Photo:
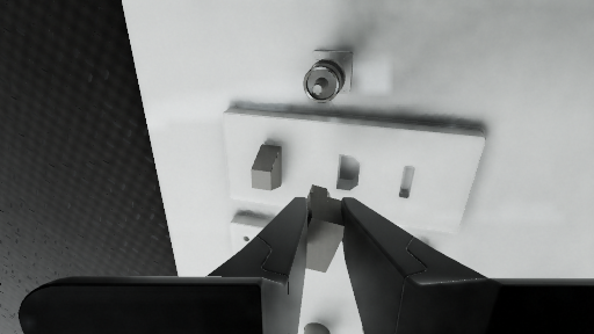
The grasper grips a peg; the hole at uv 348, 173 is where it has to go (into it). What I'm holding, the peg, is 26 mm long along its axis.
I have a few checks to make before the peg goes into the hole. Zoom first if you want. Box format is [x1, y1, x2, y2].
[250, 110, 400, 260]
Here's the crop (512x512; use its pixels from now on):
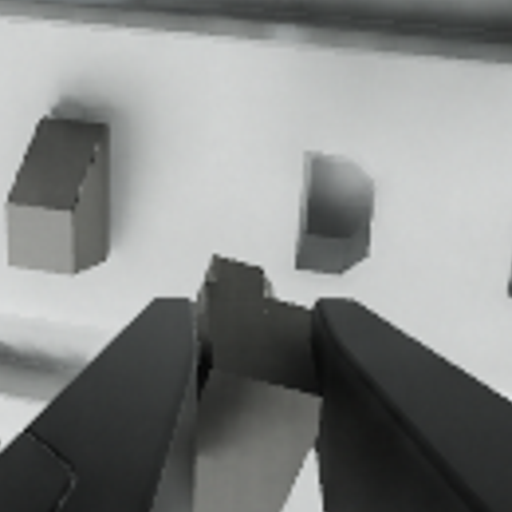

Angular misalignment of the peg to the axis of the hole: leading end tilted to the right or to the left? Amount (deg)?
14° left

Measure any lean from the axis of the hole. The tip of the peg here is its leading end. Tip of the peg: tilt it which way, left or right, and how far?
14° to the right

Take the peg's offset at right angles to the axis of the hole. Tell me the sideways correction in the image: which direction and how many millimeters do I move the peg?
Right, 10.2 mm

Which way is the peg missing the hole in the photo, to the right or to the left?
It's missing it to the left.

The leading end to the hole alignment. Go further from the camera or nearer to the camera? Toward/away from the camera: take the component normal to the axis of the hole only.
nearer

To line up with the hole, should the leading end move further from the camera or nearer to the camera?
nearer
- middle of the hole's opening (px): [336, 216]
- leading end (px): [223, 320]
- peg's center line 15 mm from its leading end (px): [230, 398]
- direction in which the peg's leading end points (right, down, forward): [0.00, -0.45, 0.89]
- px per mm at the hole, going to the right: 7.3
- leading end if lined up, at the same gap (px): [312, 324]
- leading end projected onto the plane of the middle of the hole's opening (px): [260, 214]
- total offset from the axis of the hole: 10.7 mm
